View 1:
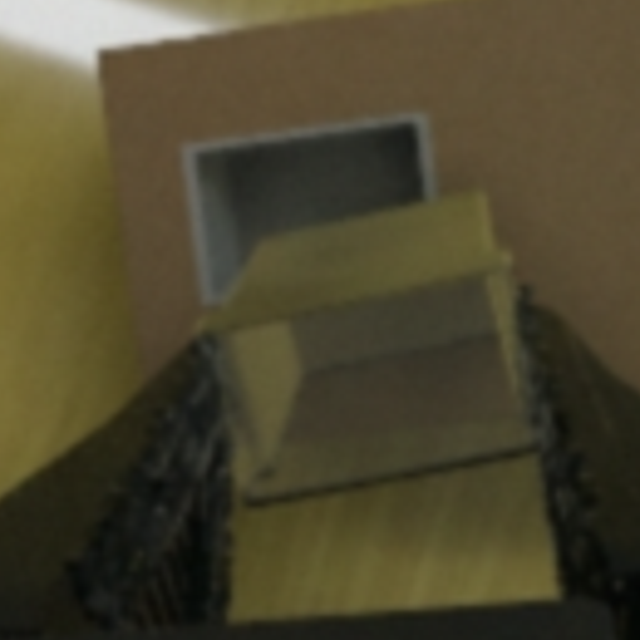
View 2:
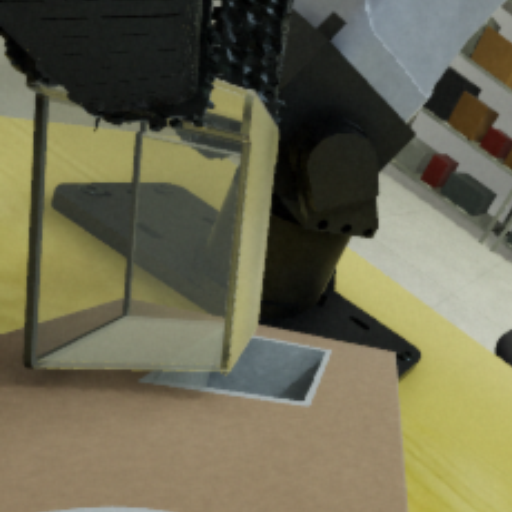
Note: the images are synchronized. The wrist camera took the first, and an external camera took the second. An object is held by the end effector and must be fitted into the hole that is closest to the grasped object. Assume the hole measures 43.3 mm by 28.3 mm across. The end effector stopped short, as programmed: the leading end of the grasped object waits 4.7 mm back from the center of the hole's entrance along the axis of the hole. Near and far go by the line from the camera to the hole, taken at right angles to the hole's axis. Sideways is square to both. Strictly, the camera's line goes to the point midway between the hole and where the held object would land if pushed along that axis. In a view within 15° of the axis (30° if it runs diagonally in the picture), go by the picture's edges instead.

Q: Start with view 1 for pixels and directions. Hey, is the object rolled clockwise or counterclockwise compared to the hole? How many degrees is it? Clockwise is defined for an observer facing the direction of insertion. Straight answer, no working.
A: counterclockwise, 6°

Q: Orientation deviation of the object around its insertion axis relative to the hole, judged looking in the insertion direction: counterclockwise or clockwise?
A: counterclockwise

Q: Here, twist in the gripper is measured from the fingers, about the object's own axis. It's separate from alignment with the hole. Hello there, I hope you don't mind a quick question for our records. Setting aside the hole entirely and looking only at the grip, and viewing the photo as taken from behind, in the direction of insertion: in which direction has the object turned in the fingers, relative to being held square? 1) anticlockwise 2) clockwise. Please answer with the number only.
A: 1

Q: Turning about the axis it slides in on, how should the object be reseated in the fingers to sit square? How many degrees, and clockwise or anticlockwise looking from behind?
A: 7 degrees clockwise

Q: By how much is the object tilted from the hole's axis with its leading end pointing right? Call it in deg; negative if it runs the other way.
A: -1

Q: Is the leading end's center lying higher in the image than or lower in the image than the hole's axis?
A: lower

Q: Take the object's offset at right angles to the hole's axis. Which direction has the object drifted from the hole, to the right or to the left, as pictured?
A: It has drifted to the right.

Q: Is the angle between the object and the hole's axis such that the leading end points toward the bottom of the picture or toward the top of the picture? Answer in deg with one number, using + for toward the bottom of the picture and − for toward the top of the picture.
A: -8
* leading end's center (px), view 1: [390, 283]
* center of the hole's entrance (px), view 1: [313, 210]
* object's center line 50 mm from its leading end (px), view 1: [375, 375]
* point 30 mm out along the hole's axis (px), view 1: [292, 224]
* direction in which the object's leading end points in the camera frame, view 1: [0.12, -0.17, 0.98]
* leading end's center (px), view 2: [169, 346]
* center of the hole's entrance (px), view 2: [257, 362]
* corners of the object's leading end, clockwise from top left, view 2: [21, 375], [123, 321], [257, 329], [227, 378]
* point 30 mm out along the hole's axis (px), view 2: [288, 254]
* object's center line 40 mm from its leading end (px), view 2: [184, 166]
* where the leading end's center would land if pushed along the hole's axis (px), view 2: [164, 366]
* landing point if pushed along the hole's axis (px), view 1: [391, 279]

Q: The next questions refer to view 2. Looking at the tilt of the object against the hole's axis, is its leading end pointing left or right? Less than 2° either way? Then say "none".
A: right
